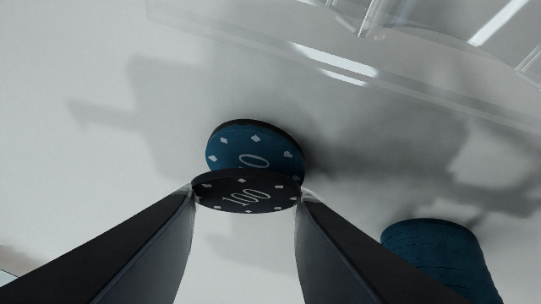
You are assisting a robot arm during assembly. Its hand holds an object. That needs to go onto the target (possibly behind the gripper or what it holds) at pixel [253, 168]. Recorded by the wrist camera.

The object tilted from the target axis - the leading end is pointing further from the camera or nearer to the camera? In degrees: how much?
Nearer, 13°
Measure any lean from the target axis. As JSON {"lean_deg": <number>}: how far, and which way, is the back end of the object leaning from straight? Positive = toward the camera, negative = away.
{"lean_deg": -13}
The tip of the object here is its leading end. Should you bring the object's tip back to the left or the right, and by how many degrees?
The right, 16°
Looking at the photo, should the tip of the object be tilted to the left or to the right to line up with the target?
To the right.
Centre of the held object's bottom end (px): [245, 190]
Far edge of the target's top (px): [244, 195]
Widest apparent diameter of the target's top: 103 px
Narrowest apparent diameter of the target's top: 63 px
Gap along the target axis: 11.4 mm
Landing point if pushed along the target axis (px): [254, 165]
